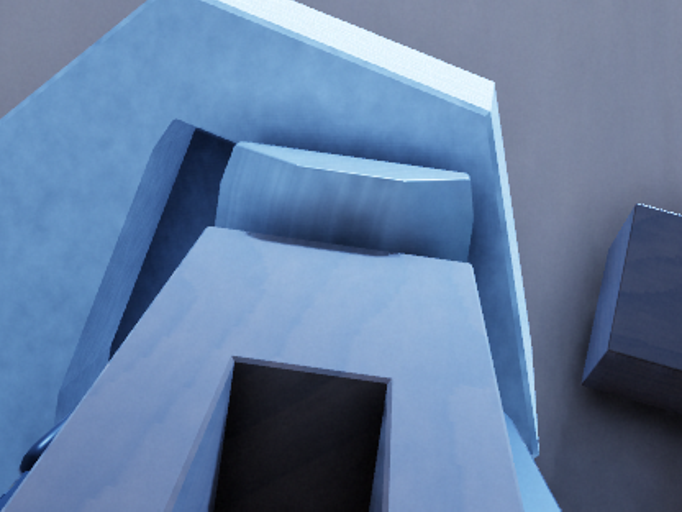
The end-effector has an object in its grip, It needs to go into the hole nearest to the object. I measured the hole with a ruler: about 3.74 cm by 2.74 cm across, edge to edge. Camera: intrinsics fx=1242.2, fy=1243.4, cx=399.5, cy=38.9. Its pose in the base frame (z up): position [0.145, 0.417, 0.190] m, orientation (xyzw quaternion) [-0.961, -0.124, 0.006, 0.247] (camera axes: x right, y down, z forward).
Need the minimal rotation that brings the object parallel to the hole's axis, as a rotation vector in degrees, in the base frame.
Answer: [-1, -4, -3]

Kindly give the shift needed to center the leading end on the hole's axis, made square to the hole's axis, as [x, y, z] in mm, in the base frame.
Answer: [-11.9, -3.1, -1.9]

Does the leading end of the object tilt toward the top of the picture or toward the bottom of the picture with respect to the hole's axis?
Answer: up

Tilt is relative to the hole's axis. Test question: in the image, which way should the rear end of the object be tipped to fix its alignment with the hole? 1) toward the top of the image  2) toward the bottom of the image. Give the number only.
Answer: 1

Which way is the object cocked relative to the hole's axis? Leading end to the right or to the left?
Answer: left

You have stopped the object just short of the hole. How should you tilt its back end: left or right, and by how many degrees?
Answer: Left, 5°

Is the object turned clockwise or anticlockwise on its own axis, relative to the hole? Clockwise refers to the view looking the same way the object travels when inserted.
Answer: anticlockwise

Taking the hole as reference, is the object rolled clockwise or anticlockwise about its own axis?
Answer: anticlockwise

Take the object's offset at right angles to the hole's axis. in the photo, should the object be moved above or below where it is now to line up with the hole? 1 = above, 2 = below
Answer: 2

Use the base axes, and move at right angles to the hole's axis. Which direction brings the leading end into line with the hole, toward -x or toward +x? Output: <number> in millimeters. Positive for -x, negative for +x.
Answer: 11.9

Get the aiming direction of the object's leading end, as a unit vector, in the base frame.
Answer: [-0.08, 0.53, -0.84]
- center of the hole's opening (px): (219, 321)
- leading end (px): (330, 322)
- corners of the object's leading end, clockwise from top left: (231, 137), (477, 173), (427, 503), (186, 469)
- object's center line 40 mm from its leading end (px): (297, 483)
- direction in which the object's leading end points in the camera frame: [0.00, -0.07, 1.00]
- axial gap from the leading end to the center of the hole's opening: 2.3 mm
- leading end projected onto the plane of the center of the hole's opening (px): (333, 316)
